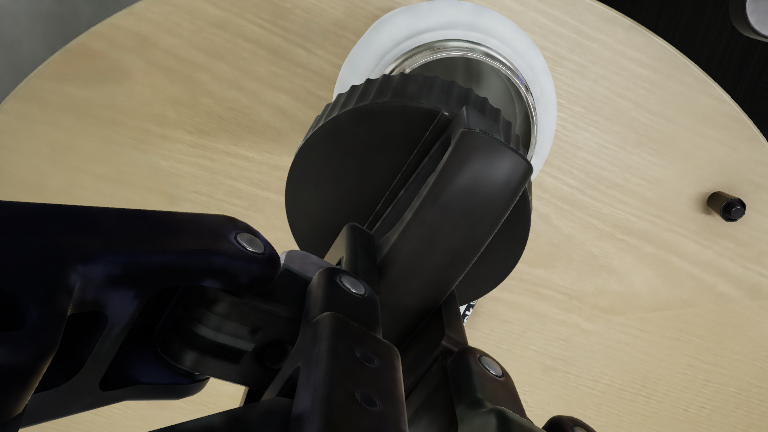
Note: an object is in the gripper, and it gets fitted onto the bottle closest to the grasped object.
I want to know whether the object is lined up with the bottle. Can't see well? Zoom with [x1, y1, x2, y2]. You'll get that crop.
[240, 0, 620, 380]
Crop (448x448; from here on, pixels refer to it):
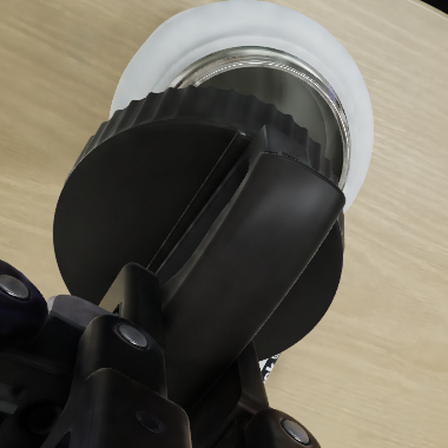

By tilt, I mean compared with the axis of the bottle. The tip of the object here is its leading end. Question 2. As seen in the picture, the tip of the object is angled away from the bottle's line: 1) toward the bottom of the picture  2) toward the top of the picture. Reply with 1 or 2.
2

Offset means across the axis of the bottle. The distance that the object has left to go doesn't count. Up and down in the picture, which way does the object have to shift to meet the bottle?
Up

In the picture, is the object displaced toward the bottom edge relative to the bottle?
Yes

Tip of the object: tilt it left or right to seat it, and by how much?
Left by 9.8°

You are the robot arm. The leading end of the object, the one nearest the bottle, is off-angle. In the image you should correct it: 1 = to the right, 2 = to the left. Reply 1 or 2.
2

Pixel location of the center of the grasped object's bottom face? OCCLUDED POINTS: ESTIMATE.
(204, 215)

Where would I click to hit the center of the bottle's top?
(252, 161)

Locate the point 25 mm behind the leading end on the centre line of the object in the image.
(190, 268)

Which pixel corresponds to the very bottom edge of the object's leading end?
(206, 324)

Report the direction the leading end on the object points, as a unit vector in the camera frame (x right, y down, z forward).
[0.17, -0.53, 0.83]

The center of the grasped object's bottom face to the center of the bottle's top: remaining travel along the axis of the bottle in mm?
Unclear from nearly end-on: roughly 15 to 38 mm. A side view would help.

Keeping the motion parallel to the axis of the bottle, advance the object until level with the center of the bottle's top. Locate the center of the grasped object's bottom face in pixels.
(199, 187)
